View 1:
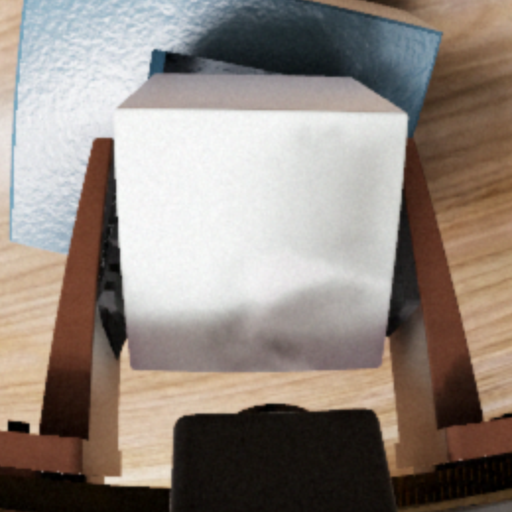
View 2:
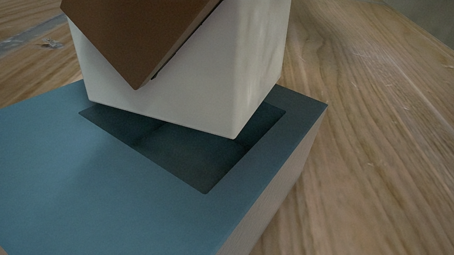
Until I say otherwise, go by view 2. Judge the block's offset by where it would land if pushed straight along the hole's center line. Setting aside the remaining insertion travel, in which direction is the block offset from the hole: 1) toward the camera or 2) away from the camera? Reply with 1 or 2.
2
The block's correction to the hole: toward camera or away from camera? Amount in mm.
Toward camera, 4.8 mm.
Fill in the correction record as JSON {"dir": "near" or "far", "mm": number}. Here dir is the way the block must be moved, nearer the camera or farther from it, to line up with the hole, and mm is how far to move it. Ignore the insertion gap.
{"dir": "near", "mm": 4.8}
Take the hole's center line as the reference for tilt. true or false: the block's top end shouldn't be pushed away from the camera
true
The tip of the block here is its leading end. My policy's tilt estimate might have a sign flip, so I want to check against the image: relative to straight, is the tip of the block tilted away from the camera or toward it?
The tip is tilted toward the camera.
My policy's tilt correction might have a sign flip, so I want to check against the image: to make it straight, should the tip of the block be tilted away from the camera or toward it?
The tip should be tilted away from the camera.
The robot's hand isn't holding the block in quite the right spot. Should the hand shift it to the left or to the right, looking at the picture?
It should shift it to the left.
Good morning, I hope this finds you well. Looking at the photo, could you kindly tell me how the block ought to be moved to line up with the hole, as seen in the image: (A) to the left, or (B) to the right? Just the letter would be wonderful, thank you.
A
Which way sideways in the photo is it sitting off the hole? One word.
right
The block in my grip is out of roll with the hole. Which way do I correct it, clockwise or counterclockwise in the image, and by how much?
Clockwise, by 10.1°.
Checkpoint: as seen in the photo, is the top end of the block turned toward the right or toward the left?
left
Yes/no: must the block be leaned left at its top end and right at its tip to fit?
no
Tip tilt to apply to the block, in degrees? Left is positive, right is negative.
+4.5°
